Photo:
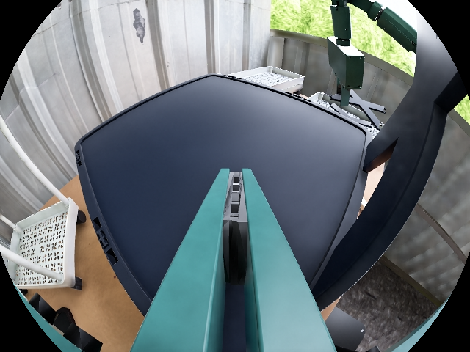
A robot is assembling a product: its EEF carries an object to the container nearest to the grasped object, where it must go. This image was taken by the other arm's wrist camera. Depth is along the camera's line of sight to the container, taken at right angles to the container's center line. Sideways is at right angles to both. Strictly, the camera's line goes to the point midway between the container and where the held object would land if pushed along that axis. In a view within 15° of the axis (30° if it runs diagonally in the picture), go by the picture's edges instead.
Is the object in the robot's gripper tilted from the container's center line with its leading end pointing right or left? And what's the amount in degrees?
Left, 3°

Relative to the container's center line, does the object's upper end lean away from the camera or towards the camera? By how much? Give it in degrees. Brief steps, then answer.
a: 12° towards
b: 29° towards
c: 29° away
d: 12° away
If it were straight, the object would be seen about 75° from end-on
It's seen about 63° from end-on
Its upper end leans 75 - 63 = 12° towards the camera, so its leading end points away from the camera
So: a

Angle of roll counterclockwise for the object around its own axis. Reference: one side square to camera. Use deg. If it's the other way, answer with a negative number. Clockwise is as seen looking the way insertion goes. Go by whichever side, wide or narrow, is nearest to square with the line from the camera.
-2

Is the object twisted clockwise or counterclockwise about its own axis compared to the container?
Clockwise

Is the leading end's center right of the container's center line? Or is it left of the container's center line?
Right
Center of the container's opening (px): (351,114)
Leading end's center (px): (359,103)
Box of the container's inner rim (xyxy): [302, 91, 388, 149]
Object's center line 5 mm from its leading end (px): (360,102)
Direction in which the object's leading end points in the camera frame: [0.09, 0.49, 0.87]

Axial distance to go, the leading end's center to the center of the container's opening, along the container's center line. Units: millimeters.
Unclear at this size: roughly 34 to 93 mm. A closer look would settle it.
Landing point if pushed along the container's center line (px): (355,115)
